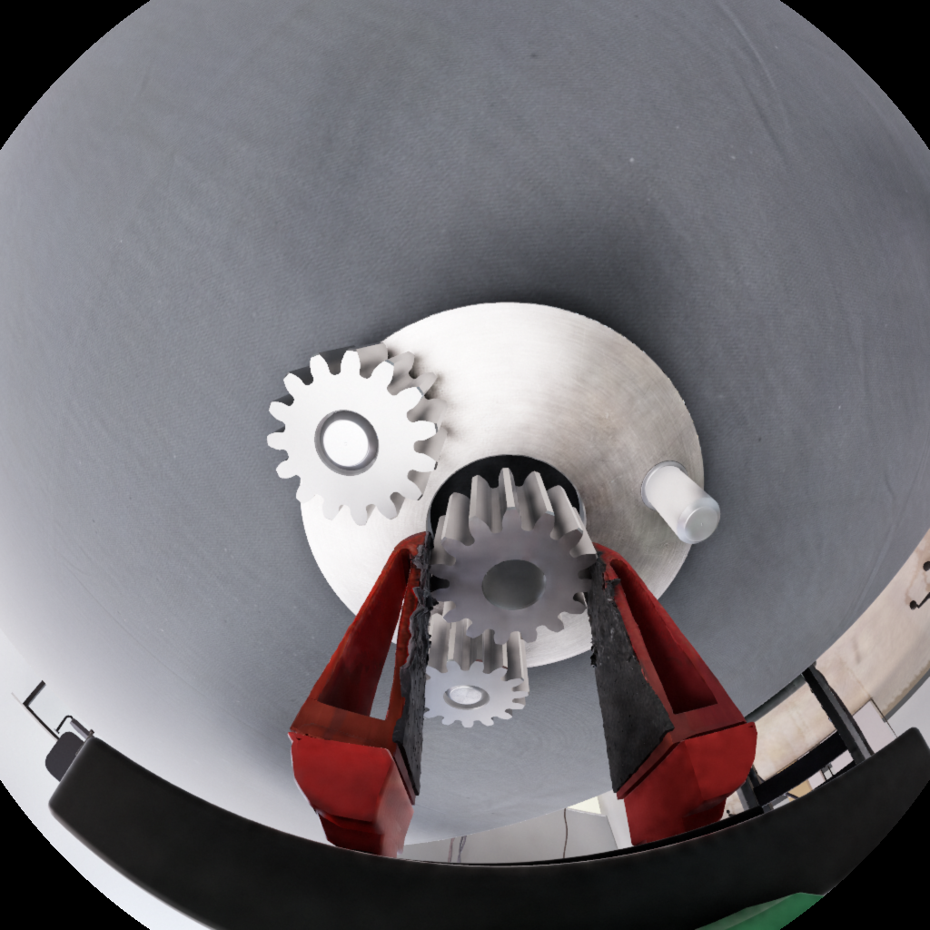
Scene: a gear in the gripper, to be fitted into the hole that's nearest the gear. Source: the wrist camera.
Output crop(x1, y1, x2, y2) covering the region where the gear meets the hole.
crop(370, 350, 690, 670)
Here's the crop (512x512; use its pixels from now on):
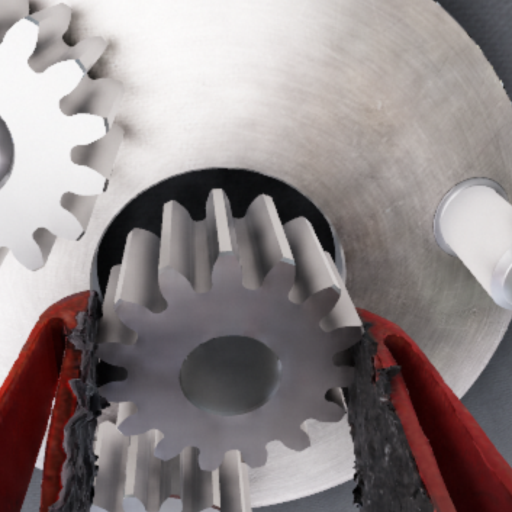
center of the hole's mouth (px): (218, 289)
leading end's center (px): (222, 294)
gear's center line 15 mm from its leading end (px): (227, 339)
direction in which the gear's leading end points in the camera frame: [0.05, -0.34, 0.94]
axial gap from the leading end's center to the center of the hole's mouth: 7 mm
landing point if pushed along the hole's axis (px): (220, 277)

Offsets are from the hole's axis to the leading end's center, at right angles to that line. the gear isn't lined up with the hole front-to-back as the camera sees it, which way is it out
forward, toward the camera

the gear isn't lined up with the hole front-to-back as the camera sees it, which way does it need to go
back, away from the camera

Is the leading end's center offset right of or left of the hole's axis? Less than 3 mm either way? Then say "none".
none
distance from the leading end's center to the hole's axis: 3 mm
